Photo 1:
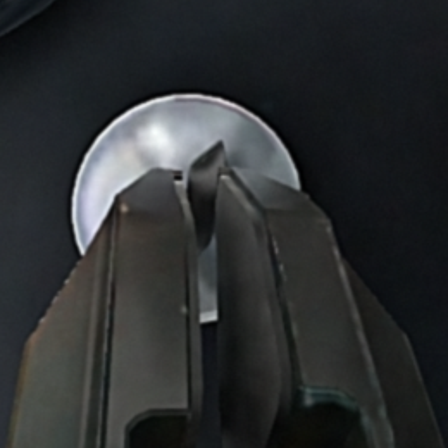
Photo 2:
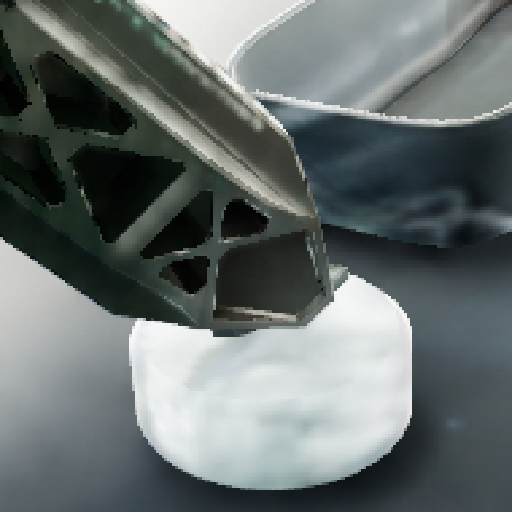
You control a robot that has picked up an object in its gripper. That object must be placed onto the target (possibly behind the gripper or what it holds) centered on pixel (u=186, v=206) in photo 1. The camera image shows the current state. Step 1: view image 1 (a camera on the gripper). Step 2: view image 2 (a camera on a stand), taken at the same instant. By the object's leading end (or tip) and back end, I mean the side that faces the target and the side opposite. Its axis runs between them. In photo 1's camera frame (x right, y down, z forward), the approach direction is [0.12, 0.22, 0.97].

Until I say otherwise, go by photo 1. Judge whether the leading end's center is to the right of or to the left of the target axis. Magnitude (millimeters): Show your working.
Leading end at [202, 199], target at [186, 206]
Gap along the axis ≈ 4.6 mm
Pushed straight on, it lands at [203, 202]
Its miss has a component of 16.3 px right
Scale that way ≈ 6.41 px/mm
Offset = 16.3 / 6.41 = 2.5 mm
So: Right, 2.5 mm

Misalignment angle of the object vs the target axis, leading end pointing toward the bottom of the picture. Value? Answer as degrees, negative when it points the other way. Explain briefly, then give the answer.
Leading end at [202, 199]
10 mm back along its center line: [208, 218]
If it were straight, that would be at [201, 193]
The difference has a component of 24.9 px toward the bottom of the picture
At about 7.29 px/mm, that's 24.9 / 7.29 = 3.4 mm
Its back end leans asin(3.4 / 10) = 20° that way, so its leading end points toward the top of the picture
So: -20

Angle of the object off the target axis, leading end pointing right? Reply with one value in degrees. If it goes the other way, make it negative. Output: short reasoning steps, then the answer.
Leading end at [202, 199]
10 mm back along its center line: [208, 218]
If it were straight, that would be at [201, 193]
The difference has a component of 6.8 px right
At about 7.33 px/mm, that's 6.8 / 7.33 = 0.9 mm
Its back end leans asin(0.9 / 10) = 5° that way, so its leading end points left
So: -5

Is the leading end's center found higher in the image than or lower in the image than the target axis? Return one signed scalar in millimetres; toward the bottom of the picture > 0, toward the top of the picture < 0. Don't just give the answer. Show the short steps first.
Leading end at [202, 199], target at [186, 206]
Gap along the axis ≈ 4.6 mm
Pushed straight on, it lands at [203, 202]
Its miss has a component of 3.9 px toward the top of the picture
Scale that way ≈ 6.38 px/mm
Offset = 3.9 / 6.38 = 0.6 mm
So: -0.6
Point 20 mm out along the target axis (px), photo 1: [181, 194]
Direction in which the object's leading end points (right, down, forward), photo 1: [0.02, -0.13, 0.99]
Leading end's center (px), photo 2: [279, 304]
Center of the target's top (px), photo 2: [267, 326]
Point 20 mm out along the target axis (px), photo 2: [260, 194]
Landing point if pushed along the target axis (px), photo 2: [281, 334]

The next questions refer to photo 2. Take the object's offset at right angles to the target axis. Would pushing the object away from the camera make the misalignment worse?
No

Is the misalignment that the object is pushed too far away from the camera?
No
